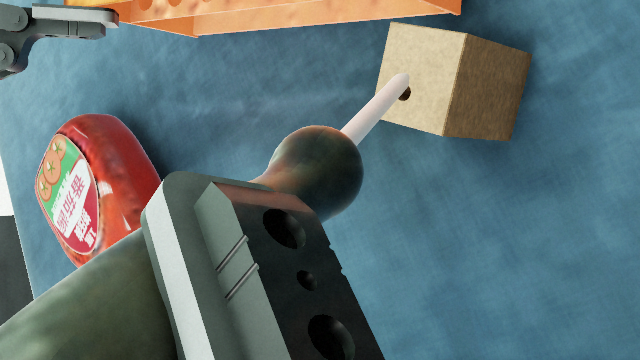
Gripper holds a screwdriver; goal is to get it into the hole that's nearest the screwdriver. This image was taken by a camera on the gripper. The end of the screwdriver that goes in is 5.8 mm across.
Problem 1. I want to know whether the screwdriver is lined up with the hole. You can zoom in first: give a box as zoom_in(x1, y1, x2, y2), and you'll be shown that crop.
zoom_in(350, 0, 510, 160)
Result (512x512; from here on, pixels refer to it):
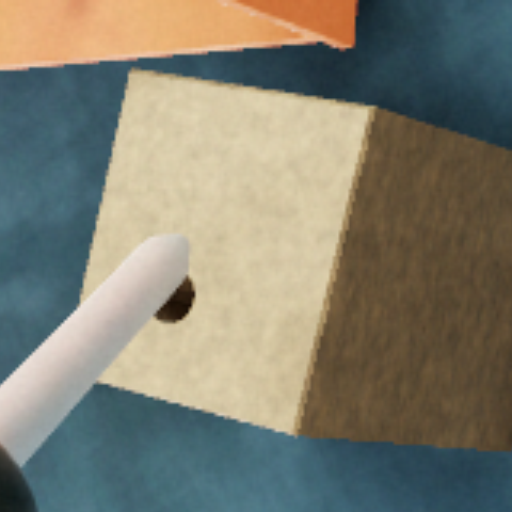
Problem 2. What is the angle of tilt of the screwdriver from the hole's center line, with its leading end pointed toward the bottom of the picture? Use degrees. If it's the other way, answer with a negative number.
-17
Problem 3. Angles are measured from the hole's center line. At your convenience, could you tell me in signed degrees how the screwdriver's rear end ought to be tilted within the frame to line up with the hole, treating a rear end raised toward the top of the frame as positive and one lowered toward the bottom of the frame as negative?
+17°
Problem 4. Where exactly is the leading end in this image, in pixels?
(178, 245)
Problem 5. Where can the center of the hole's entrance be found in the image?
(171, 296)
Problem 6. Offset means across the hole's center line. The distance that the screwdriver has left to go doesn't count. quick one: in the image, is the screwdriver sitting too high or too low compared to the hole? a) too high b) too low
a
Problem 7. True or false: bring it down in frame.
True
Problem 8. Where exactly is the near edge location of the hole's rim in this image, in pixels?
(194, 300)
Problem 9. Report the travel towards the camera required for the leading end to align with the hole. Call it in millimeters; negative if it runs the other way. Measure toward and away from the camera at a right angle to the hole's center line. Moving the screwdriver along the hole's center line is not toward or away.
-8.6
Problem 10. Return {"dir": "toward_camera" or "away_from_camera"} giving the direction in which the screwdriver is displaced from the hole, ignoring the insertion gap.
{"dir": "toward_camera"}
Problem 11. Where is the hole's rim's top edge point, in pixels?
(176, 267)
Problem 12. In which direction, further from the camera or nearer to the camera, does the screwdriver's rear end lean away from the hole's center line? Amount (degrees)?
nearer, 23°
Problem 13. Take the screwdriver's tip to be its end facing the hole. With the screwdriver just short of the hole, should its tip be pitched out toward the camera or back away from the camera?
Out toward the camera
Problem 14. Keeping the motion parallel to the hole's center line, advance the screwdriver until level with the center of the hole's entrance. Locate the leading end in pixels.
(244, 258)
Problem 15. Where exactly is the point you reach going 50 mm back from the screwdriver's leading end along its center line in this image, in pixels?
(43, 391)
